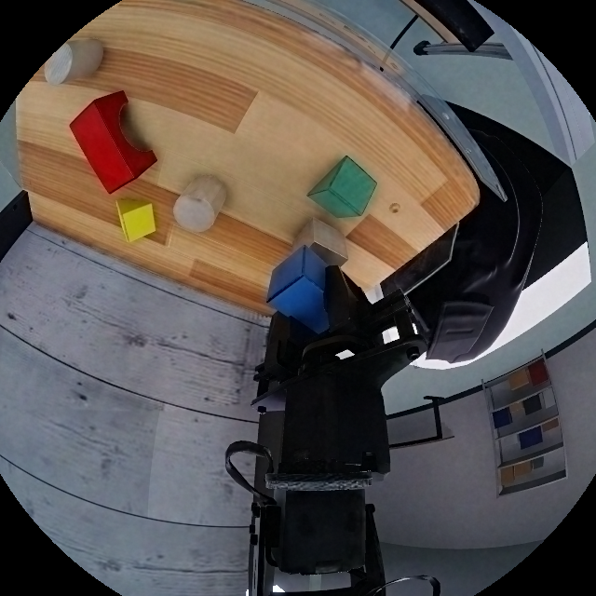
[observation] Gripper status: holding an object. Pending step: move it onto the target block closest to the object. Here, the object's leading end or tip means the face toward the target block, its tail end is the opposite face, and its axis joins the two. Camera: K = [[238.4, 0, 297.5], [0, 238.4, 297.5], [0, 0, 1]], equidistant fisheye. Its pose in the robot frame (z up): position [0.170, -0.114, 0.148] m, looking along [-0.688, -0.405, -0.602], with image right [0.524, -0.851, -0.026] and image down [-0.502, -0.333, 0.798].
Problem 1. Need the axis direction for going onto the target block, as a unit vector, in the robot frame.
[0.00, 0.00, -1.00]
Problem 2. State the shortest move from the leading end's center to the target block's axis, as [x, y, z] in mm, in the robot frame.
[1.2, 1.1, 0.0]
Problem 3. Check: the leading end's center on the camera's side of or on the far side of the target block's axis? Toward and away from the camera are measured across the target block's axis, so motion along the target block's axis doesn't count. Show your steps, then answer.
Leading end at (320, 284), target block at (319, 263)
Gap along the axis ≈ 18.0 mm
Pushed straight on, it lands at (319, 265)
Its miss has a component of 1.7 px away from the camera
Scale that way ≈ 1.01 px/mm
Offset = 1.7 / 1.01 = 1.7 mm
So: far side
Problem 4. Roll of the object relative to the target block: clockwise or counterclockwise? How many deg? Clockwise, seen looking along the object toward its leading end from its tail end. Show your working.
Across its leading end, its midline runs from (304, 295) to (337, 273)
Matched to the target block, that would run from (308, 297) to (334, 270)
So it's rolled about 13° clockwise
So: clockwise, 13°
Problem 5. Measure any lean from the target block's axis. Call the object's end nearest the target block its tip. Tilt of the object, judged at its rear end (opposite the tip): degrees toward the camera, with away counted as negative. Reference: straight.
8°
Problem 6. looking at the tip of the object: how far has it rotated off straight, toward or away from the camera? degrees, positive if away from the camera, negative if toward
+8°
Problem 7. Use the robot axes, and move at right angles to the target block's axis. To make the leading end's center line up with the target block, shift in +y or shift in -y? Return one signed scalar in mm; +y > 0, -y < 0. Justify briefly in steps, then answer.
Move right ≈ -0.1 mm, along [0.61, -0.79, 0.00]
Move away from the camera ≈ -1.6 mm, along [-0.79, -0.61, 0.00]
y: -0.1 × -0.79 + -1.6 × -0.61 = 1.1 mm
So: 1.1
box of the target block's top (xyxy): [290, 240, 349, 283]
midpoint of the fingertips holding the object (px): (318, 290)
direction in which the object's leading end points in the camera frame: [0.04, -0.70, 0.71]
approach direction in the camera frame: [0.03, -0.80, 0.60]
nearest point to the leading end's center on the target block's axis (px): (320, 283)
